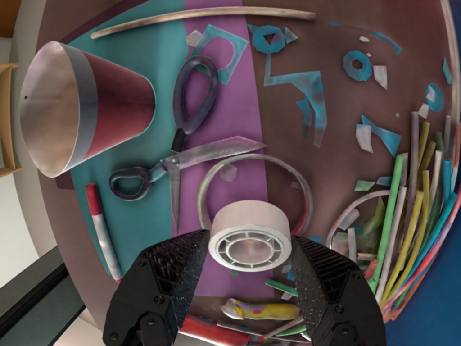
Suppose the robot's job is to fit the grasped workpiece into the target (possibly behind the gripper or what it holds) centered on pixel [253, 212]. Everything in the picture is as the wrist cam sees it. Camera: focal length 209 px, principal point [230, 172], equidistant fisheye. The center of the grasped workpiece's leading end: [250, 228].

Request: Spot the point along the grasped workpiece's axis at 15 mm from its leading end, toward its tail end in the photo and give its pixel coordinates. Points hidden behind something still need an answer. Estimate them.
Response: [250, 245]

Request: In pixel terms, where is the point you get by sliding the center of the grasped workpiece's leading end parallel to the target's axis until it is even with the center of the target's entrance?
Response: [252, 219]

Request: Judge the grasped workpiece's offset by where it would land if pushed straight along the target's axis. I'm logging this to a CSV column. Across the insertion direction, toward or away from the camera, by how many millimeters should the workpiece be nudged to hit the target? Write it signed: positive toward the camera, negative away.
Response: 6

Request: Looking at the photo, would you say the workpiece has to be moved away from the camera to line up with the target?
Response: No

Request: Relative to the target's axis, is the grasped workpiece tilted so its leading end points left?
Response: yes

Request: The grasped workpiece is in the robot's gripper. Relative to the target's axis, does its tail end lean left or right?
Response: right

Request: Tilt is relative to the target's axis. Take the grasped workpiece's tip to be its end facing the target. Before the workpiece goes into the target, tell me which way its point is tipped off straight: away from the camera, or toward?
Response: Toward
